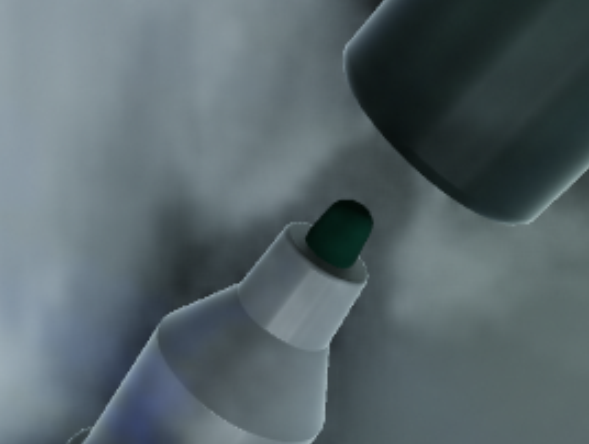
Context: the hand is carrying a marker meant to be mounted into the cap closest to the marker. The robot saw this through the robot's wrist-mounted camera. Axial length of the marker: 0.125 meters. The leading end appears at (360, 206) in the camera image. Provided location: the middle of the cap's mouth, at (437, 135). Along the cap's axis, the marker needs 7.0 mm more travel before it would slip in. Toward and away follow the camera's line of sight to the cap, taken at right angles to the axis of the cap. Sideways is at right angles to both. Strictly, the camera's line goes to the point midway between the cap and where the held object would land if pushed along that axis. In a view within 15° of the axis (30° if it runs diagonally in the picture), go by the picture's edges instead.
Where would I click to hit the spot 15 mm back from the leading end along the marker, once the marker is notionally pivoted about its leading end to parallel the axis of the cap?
(229, 345)

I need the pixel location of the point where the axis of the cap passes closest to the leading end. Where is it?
(366, 210)

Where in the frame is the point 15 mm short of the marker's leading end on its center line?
(248, 363)

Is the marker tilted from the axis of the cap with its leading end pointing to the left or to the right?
left

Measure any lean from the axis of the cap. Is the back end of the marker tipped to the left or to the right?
right

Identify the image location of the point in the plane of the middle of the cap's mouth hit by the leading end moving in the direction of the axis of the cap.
(431, 130)
